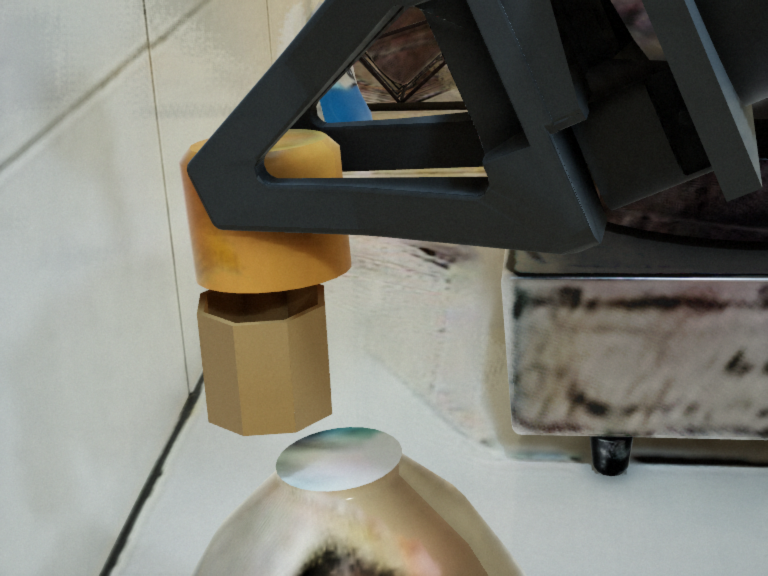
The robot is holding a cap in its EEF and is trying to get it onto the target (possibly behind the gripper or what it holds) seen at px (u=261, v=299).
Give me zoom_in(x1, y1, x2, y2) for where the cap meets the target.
zoom_in(160, 120, 450, 410)
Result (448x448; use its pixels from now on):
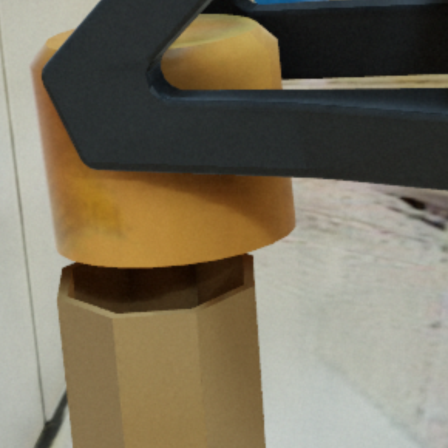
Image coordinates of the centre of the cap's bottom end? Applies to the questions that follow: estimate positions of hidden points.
(175, 232)
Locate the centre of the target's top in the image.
(156, 276)
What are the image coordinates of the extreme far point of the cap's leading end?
(173, 203)
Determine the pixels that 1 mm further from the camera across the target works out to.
2.8
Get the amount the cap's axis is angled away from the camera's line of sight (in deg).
75.1°
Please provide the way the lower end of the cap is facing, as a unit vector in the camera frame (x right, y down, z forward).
[0.07, 0.96, 0.28]
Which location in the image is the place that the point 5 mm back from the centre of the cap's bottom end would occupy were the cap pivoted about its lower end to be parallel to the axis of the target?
(173, 199)
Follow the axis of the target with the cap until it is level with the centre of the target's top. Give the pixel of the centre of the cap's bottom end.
(177, 255)
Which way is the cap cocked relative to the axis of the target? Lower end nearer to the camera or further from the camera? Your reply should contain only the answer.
nearer
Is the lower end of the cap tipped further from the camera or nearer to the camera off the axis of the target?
nearer
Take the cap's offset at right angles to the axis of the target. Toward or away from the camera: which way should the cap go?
Toward the camera
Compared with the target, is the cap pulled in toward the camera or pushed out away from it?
Pushed out
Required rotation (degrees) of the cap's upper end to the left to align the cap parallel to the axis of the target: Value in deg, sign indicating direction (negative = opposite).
-0.8
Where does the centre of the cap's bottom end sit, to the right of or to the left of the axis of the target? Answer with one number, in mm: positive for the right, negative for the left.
3
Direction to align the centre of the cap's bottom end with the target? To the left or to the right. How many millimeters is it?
left, 3 mm
